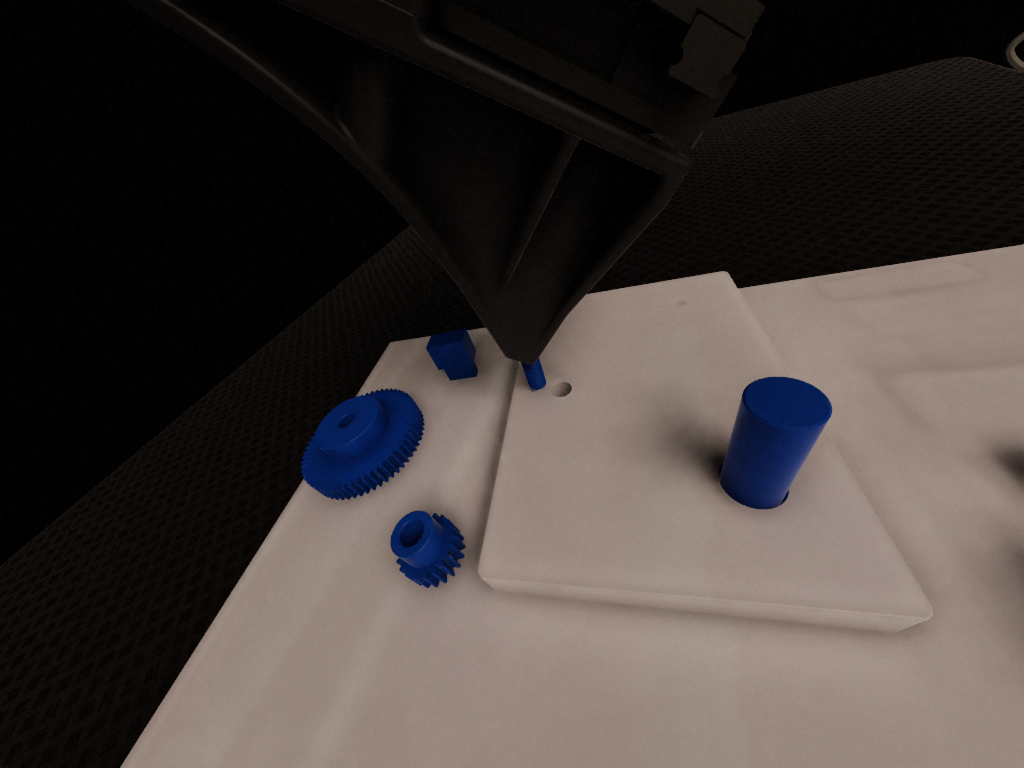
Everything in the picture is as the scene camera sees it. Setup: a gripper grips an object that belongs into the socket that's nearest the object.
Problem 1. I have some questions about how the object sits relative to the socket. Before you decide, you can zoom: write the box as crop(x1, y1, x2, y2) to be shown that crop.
crop(460, 320, 580, 440)
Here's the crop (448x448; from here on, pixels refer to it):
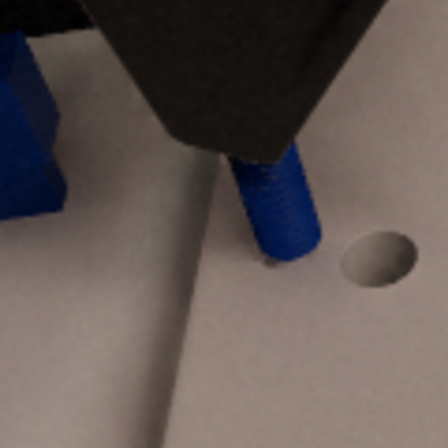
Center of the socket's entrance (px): (377, 257)
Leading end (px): (290, 239)
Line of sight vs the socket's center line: 45°
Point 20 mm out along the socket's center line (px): (344, 130)
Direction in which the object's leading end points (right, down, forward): [0.27, 0.69, 0.67]
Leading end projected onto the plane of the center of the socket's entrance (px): (293, 248)
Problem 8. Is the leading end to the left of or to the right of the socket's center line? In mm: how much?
9.4 mm left
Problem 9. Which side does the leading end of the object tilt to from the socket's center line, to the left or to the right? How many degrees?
0°
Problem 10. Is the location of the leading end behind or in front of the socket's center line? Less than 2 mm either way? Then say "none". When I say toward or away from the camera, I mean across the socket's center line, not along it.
Behind
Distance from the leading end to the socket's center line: 10.9 mm
